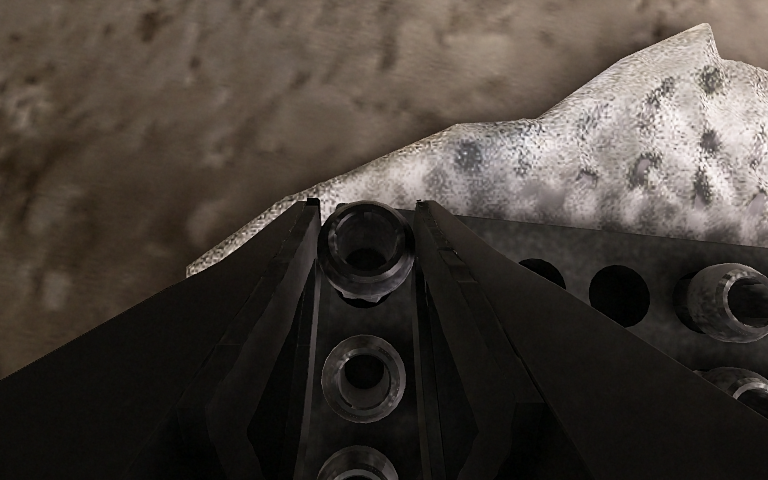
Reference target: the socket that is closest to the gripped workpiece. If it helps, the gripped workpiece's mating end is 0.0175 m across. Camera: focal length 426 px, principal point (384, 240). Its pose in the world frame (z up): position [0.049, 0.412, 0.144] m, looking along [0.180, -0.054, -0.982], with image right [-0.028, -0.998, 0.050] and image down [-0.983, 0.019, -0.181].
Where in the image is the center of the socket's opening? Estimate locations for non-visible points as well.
(364, 276)

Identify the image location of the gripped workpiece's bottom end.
(365, 272)

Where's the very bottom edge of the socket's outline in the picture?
(363, 308)

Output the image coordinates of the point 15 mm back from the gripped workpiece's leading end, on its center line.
(366, 257)

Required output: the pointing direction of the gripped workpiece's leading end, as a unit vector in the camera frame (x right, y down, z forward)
[-0.05, 0.32, 0.95]

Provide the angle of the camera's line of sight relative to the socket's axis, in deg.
6

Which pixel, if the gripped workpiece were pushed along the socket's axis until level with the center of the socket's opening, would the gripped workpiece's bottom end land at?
(364, 276)

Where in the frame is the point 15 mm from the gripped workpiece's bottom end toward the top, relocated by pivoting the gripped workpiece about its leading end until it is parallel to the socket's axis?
(365, 266)

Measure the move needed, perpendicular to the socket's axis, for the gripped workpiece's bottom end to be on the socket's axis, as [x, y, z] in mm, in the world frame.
[0.0, 0.2, 0.0]

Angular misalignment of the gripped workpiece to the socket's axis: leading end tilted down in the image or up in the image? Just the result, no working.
Down

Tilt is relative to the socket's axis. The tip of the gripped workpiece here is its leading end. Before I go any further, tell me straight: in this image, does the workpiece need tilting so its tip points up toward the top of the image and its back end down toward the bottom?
Yes

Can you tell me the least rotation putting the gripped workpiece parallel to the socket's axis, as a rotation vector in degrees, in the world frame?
[-1, -8, 0]

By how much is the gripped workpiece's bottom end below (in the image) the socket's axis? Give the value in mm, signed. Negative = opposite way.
0
